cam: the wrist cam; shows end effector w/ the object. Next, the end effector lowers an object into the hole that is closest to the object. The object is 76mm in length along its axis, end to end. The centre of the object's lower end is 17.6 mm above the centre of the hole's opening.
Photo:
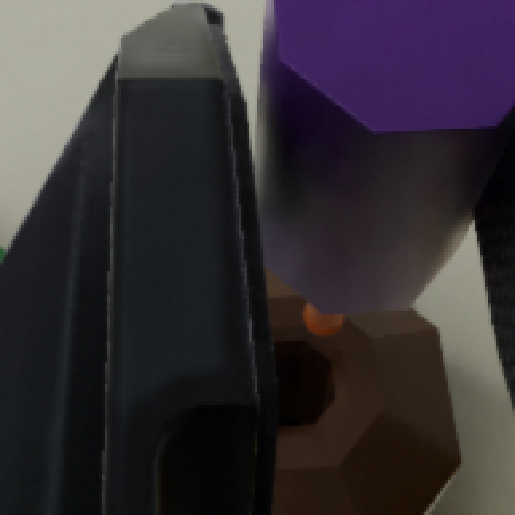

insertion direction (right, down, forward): [0.04, 0.54, 0.84]
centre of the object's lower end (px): (322, 321)
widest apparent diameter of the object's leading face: 38 px
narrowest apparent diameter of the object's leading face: 36 px
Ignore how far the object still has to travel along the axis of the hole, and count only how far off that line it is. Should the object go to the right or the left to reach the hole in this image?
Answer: The left
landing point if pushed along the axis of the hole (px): (314, 366)
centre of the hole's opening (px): (291, 379)
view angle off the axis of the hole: 17°
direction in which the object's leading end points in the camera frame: [0.02, 0.48, 0.88]
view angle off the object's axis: 16°
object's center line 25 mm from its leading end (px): (341, 253)
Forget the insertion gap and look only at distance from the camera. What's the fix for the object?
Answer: Move it toward the camera.
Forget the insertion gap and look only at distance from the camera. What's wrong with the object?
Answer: Too far from the camera.
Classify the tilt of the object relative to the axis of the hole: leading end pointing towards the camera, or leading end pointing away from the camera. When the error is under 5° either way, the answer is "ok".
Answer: ok
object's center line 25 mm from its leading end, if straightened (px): (336, 237)
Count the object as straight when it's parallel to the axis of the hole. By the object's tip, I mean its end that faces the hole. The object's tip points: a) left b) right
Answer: a
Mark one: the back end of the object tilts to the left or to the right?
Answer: right
